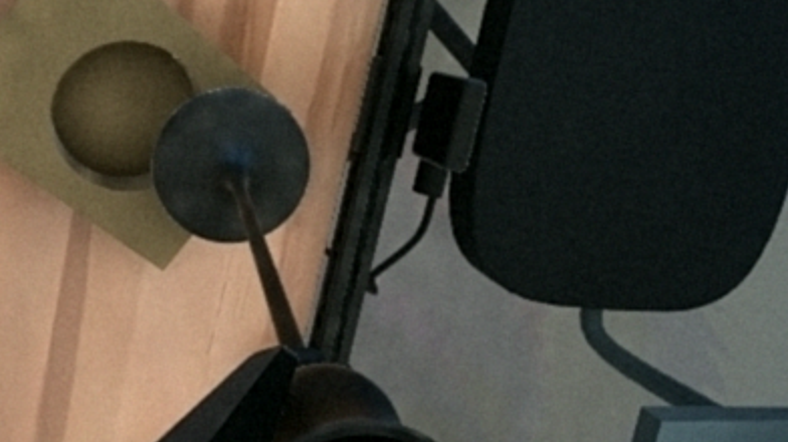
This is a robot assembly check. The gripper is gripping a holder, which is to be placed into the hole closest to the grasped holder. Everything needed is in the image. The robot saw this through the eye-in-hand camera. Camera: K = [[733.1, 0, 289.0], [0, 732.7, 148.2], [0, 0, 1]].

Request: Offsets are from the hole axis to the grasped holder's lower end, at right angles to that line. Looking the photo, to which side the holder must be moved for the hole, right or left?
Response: Left
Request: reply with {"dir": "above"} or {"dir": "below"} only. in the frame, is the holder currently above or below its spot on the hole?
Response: {"dir": "below"}
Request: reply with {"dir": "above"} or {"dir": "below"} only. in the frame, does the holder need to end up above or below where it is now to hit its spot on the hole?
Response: {"dir": "above"}
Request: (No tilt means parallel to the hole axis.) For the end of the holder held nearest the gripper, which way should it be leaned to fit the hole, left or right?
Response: right
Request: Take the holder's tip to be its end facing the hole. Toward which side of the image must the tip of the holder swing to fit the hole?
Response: Left
